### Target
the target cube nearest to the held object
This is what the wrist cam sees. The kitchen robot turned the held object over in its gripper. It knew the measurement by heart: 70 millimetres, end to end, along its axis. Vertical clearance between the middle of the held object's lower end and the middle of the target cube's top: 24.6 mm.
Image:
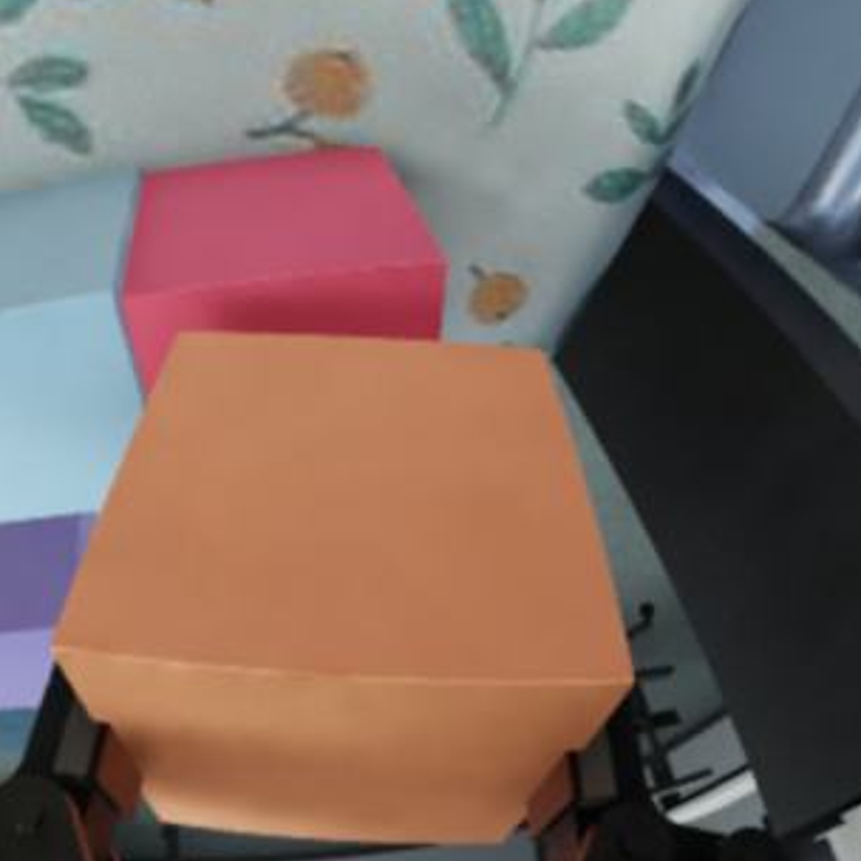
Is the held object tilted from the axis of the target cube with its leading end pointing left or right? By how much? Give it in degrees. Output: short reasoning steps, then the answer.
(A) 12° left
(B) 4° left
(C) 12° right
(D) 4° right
Leading end at [354, 472]
50 mm back along its center line: [342, 674]
If it were straight, that would be at [402, 682]
The difference has a component of 57.6 px left
At about 5.78 px/mm, that's 57.6 / 5.78 = 10.0 mm
Its back end leans asin(10.0 / 50) = 12° that way, so its leading end points right
=> C
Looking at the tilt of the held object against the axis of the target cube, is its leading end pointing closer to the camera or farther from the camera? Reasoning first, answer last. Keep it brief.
If it were straight, the held object would be seen about 50° from end-on
It's seen about 43° from end-on
Its back end leans 50 - 43 = 7° closer to the camera, so its leading end points farther from the camera
=> farther
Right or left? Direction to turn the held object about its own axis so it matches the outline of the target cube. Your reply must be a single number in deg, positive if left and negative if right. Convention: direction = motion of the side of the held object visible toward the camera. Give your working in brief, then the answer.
Across its leading end, its midline runs from [198, 464] to [510, 480]
Matched to the target cube, that would run from [199, 469] to [511, 475]
So it's rolled about 2° right
=> 2
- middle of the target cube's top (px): [296, 400]
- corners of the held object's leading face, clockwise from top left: [177, 330], [543, 347], [482, 577], [215, 562]
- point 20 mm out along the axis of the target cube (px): [306, 460]
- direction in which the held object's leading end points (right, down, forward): [0.08, -0.68, 0.73]
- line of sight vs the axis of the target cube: 43°
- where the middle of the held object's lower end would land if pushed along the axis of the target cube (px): [336, 397]
